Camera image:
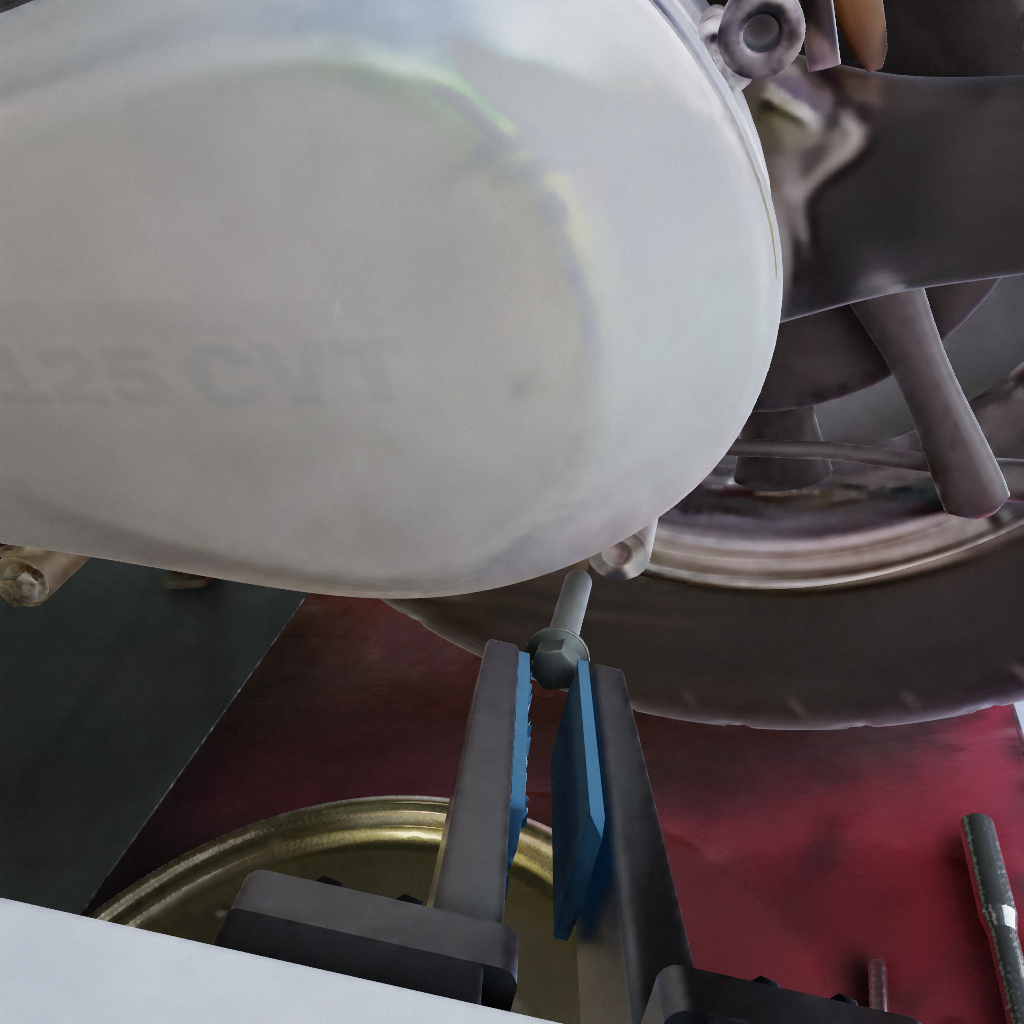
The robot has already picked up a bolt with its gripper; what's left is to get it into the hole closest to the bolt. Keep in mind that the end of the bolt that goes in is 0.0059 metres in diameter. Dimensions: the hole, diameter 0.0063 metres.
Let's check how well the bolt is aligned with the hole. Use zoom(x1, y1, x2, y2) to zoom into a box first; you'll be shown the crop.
zoom(460, 470, 660, 670)
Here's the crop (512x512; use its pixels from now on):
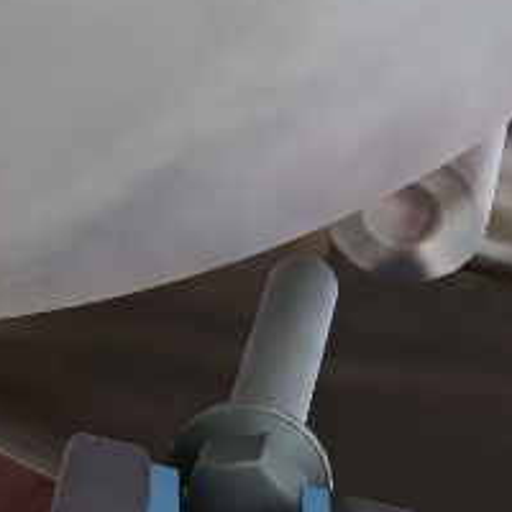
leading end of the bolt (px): x=303, y=282
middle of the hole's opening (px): x=403, y=216
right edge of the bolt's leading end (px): x=338, y=291
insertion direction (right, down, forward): [0.21, -0.50, 0.84]
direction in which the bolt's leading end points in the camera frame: [0.18, -0.35, 0.92]
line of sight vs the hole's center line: 32.9 deg
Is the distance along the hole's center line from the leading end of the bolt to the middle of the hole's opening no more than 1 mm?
no
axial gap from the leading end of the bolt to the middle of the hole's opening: 17 mm
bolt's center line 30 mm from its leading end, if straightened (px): x=244, y=501
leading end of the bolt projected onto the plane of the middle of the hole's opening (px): x=331, y=180
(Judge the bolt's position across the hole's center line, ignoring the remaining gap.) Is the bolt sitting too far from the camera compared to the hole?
No
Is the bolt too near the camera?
Yes
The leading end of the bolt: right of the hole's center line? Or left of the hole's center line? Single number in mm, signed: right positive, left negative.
-7
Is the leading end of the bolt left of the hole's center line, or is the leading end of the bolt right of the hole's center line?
left
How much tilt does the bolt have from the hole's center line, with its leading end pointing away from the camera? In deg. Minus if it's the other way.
+9.4
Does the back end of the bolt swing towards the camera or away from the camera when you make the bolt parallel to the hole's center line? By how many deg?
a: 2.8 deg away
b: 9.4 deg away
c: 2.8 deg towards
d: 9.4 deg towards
b
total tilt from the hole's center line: 9.4 deg
